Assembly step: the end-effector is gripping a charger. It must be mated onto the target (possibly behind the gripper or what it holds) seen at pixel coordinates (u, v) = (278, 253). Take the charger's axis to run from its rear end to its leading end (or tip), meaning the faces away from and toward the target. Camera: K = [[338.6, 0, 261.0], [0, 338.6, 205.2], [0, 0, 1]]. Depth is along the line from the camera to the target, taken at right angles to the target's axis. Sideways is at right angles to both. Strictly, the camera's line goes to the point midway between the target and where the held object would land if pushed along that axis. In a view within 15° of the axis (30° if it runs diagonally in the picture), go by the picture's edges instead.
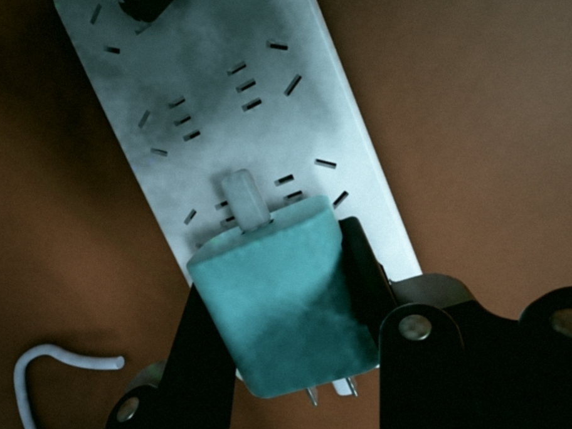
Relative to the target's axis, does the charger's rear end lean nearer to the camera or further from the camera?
nearer

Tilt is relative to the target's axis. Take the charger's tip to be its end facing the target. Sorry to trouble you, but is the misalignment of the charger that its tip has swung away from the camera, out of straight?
Yes

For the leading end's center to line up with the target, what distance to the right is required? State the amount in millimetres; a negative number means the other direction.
-7.0

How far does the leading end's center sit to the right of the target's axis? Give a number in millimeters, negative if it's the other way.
7.0

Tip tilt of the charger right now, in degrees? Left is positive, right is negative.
+5°

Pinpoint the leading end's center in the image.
(291, 271)

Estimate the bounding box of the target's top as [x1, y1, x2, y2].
[124, 50, 452, 392]

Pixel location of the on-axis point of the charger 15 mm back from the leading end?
(287, 292)

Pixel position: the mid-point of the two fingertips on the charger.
(283, 266)

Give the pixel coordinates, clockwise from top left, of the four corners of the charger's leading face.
(219, 233), (315, 193), (365, 310), (270, 340)

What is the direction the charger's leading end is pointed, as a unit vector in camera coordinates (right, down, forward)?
[0.16, -0.22, 0.96]

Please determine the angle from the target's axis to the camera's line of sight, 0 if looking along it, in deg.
27

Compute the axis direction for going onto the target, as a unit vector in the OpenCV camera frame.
[0.27, -0.27, 0.92]

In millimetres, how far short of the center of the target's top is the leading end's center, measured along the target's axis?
11.9 mm

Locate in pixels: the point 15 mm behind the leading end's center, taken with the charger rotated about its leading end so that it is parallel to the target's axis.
(281, 294)

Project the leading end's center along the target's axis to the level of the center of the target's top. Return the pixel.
(297, 257)
